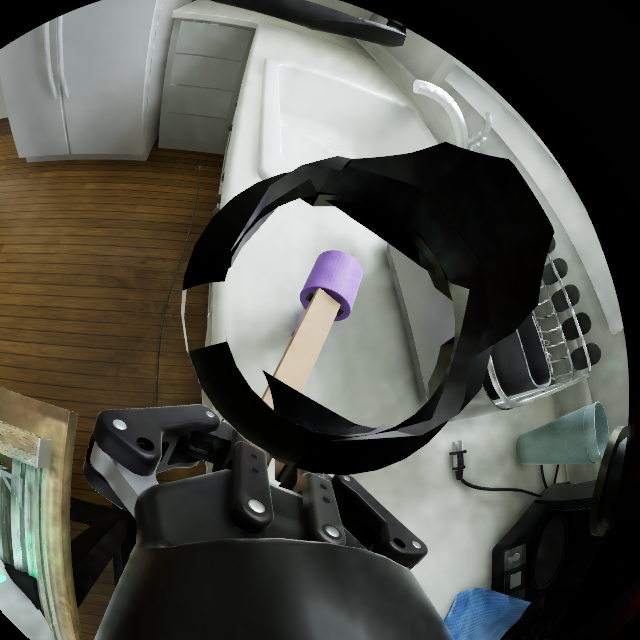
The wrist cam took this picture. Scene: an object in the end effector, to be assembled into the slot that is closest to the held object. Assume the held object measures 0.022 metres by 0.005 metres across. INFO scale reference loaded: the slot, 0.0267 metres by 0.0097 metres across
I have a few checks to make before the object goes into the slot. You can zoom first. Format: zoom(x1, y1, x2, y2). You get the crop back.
zoom(260, 250, 420, 410)
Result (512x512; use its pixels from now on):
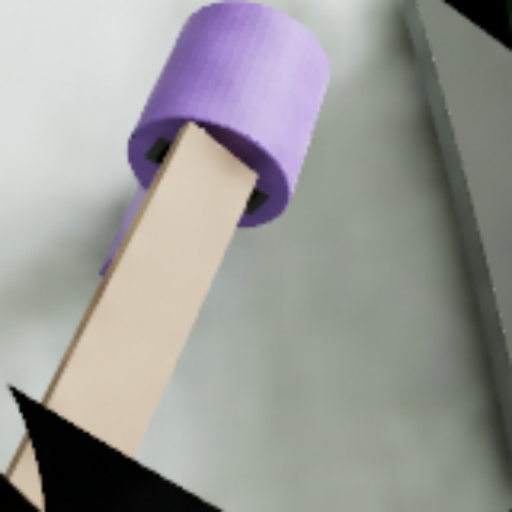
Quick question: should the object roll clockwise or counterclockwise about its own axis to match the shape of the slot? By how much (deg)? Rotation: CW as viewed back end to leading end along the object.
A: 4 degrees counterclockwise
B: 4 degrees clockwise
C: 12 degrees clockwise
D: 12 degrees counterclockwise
D
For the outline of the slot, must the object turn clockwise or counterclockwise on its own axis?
counterclockwise
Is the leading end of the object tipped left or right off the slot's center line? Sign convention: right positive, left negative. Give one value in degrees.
3
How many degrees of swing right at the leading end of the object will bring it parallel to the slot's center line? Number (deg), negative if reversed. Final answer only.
-3
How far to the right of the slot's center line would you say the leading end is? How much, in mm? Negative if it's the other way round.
0.7
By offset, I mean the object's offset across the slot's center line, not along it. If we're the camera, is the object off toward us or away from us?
toward us
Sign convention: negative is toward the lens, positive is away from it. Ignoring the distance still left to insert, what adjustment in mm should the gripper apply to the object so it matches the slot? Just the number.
14.3
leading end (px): (219, 152)
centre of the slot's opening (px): (206, 176)
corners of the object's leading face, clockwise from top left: (179, 128), (191, 120), (259, 175), (246, 182)
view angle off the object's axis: 54 degrees
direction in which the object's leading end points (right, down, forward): [0.36, -0.77, 0.53]
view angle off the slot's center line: 55 degrees
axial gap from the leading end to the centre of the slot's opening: 1.9 mm
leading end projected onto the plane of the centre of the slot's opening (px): (221, 146)
